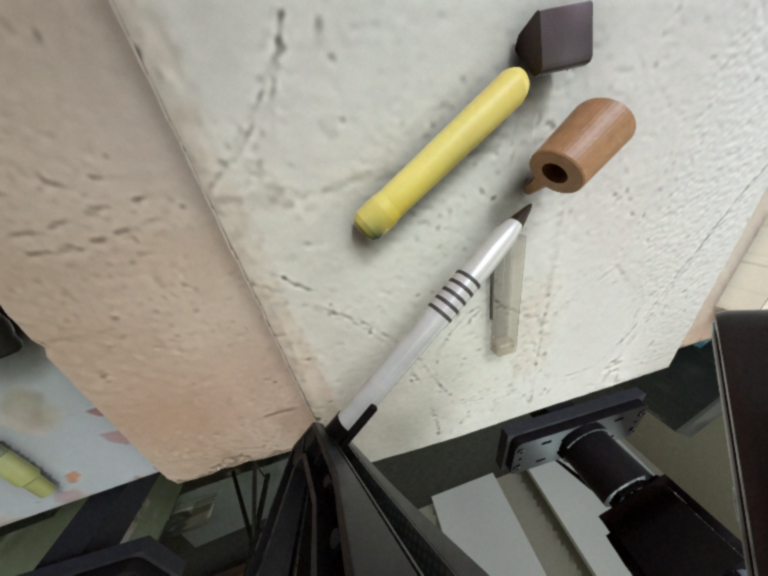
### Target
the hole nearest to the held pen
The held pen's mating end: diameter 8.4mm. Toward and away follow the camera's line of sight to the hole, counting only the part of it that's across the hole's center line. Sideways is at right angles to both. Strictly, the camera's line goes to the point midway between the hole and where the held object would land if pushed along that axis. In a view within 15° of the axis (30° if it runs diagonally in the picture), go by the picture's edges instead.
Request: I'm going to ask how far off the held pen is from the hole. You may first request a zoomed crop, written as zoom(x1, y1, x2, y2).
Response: zoom(440, 130, 590, 280)
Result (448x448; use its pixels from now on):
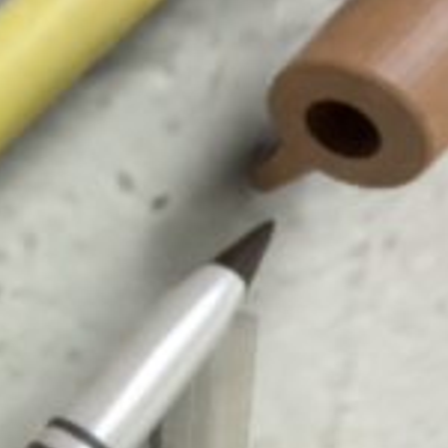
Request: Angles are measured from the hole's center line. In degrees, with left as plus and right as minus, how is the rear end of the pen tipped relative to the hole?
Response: -3°
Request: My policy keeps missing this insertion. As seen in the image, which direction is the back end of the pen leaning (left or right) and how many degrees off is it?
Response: Right, 3 degrees
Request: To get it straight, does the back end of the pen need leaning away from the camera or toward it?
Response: Away from the camera
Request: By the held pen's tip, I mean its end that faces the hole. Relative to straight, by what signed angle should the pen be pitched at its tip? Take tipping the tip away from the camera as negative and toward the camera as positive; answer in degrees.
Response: +11°
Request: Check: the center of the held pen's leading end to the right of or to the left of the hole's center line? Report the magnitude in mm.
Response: Right, 1.6 mm
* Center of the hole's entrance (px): [341, 130]
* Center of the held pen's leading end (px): [273, 221]
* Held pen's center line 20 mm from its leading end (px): [169, 343]
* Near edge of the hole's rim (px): [359, 110]
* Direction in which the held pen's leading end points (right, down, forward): [0.65, -0.76, 0.00]
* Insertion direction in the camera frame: [0.65, -0.74, -0.20]
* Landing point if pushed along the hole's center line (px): [352, 138]
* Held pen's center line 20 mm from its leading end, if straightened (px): [154, 345]
